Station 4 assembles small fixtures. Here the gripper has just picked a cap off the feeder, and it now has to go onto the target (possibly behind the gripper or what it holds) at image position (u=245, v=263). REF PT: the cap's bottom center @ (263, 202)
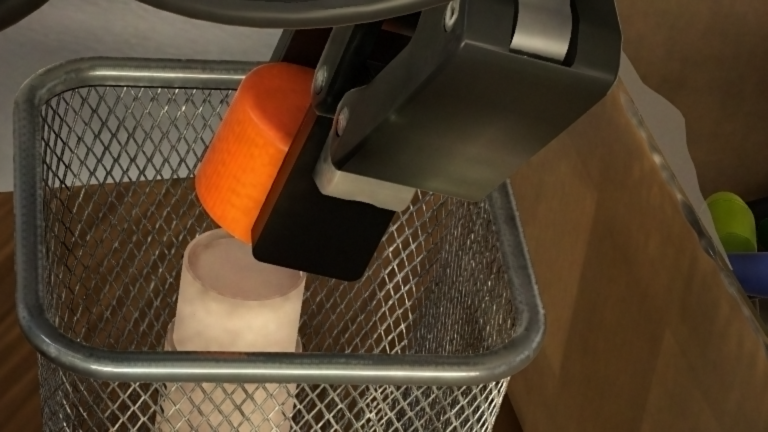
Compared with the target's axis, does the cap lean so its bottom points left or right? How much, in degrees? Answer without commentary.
15 deg left
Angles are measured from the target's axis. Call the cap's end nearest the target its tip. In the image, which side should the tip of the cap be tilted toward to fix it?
Right
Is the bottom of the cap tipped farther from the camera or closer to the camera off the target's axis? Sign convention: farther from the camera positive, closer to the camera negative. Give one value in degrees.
4
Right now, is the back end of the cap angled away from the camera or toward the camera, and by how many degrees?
Toward the camera, 4 degrees
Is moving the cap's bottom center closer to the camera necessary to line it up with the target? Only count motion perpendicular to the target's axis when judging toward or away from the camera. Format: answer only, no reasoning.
no
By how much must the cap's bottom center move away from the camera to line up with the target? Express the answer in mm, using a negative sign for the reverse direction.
1.3
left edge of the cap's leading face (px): (194, 177)
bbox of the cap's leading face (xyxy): [194, 152, 330, 254]
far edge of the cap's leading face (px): (270, 158)
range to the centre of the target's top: 55.9 cm
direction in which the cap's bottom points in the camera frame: [-0.39, 0.71, 0.59]
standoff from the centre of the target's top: 15.6 mm
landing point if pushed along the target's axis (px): (254, 268)
